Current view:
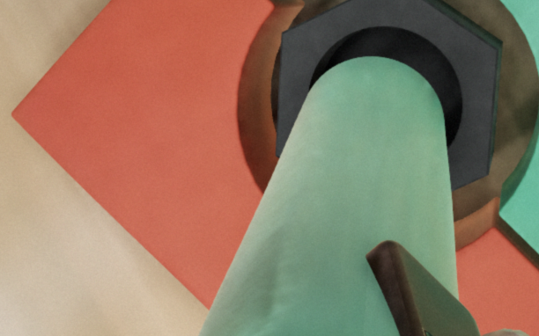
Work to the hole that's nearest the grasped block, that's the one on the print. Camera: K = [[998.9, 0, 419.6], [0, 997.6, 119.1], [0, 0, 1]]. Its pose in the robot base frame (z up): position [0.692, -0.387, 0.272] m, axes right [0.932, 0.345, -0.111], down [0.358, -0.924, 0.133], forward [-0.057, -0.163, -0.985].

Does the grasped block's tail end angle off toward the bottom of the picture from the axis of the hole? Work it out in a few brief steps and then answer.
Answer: Leading end at [372, 124]
50 mm back along its center line: [361, 191]
If it were straight, that would be at [335, 157]
The difference has a component of 34.3 px toward the bottom of the picture
At about 4.64 px/mm, that's 34.3 / 4.64 = 7.4 mm
Its tail end leans asin(7.4 / 50) = 9° that way, so its leading end points toward the top of the picture
Answer: yes
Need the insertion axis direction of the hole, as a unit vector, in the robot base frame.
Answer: [0.00, 0.00, -1.00]
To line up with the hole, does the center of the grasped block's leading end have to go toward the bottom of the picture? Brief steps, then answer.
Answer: Leading end at [372, 124], hole at [384, 103]
Gap along the axis ≈ 6.3 mm
Pushed straight in, it lands at [376, 121]
Its miss has a component of 17.7 px toward the bottom of the picture
Scale that way ≈ 3.72 px/mm
Offset = 17.7 / 3.72 = 4.8 mm
Answer: no
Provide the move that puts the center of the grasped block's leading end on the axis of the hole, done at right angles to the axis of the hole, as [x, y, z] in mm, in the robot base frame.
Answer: [0.3, 5.2, 0.0]
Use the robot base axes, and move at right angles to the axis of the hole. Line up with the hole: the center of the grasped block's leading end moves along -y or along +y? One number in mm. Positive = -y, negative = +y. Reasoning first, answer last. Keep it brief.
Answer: Move right ≈ 2.1 mm, along [0.94, 0.35, 0.00]
Move toward the bottom of the picture ≈ -4.7 mm, along [0.35, -0.94, 0.00]
y: 2.1 × 0.35 + -4.7 × -0.94 = 5.2 mm
Answer: -5.2
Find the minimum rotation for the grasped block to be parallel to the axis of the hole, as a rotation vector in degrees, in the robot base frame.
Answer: [-6, -9, 0]
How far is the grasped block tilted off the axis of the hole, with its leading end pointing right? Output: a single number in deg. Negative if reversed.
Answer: -6
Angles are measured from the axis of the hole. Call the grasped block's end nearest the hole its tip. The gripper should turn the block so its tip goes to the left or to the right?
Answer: So the tip goes to the right.
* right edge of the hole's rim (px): [462, 104]
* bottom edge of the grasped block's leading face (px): [373, 191]
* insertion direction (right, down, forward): [0.11, -0.13, 0.98]
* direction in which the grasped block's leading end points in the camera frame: [0.00, -0.28, 0.96]
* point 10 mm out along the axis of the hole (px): [378, 108]
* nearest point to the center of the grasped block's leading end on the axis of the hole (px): [380, 106]
